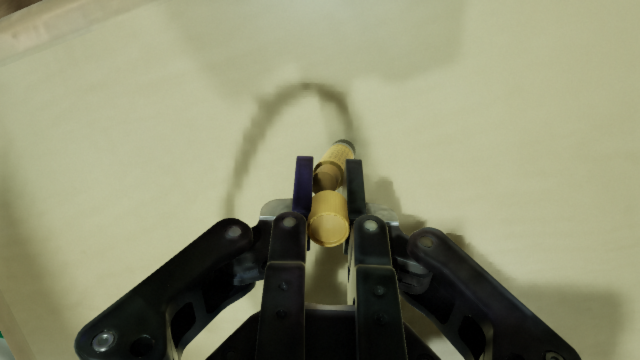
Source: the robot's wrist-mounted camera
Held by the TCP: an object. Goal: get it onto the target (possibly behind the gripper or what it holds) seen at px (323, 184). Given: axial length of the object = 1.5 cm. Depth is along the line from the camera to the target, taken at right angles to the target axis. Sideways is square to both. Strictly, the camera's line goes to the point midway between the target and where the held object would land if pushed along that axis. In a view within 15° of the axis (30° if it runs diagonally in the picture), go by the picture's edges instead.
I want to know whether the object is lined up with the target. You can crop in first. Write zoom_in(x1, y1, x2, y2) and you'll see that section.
zoom_in(270, 130, 380, 240)
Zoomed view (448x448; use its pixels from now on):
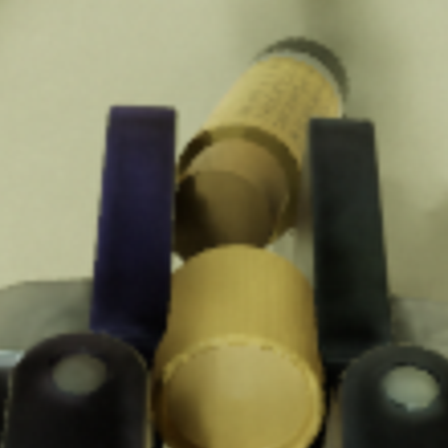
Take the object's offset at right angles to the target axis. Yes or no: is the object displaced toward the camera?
No
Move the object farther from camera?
No
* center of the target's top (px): [216, 222]
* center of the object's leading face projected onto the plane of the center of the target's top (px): [263, 259]
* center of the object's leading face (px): [237, 312]
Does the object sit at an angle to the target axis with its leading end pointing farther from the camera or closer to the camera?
closer
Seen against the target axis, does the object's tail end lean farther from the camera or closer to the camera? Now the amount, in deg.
farther, 8°
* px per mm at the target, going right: 9.6
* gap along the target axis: 16.3 mm
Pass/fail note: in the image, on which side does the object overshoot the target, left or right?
Right
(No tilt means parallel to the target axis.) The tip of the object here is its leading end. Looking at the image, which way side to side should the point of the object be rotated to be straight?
Right
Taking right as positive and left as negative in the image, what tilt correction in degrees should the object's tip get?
14°
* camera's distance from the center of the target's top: 17.5 cm
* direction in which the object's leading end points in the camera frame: [0.02, -0.50, 0.87]
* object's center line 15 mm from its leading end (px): [237, 407]
